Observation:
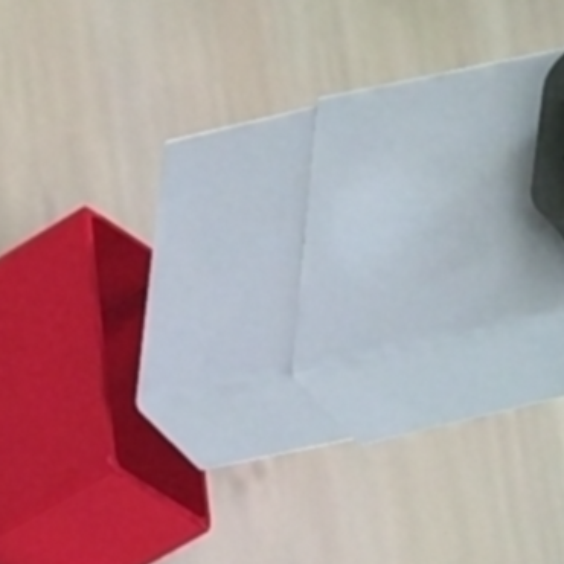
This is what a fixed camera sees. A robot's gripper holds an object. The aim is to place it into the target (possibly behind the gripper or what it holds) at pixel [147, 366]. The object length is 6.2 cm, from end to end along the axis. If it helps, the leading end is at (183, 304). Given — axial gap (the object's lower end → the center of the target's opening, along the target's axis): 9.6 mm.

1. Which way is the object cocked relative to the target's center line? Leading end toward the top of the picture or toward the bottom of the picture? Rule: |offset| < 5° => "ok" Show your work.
Leading end at (183, 304)
30 mm back along its center line: (427, 251)
If it were straight, that would be at (398, 179)
The difference has a component of 76.4 px toward the bottom of the picture
At about 9.36 px/mm, that's 76.4 / 9.36 = 8.2 mm
Its tail end leans asin(8.2 / 30) = 16° that way, so its leading end points toward the top of the picture
=> up

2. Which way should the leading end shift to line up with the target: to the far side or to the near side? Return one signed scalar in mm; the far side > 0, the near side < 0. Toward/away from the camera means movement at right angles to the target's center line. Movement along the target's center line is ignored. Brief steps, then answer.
Leading end at (183, 304), target at (147, 366)
Gap along the axis ≈ 9.6 mm
Pushed straight in, it lands at (117, 343)
Its miss has a component of 15.4 px to the near side
Scale that way ≈ 4.32 px/mm
Offset = 15.4 / 4.32 = 3.6 mm
=> +3.6

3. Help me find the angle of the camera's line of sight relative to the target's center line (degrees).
62

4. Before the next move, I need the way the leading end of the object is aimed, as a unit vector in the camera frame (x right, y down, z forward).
[-0.86, 0.17, 0.48]
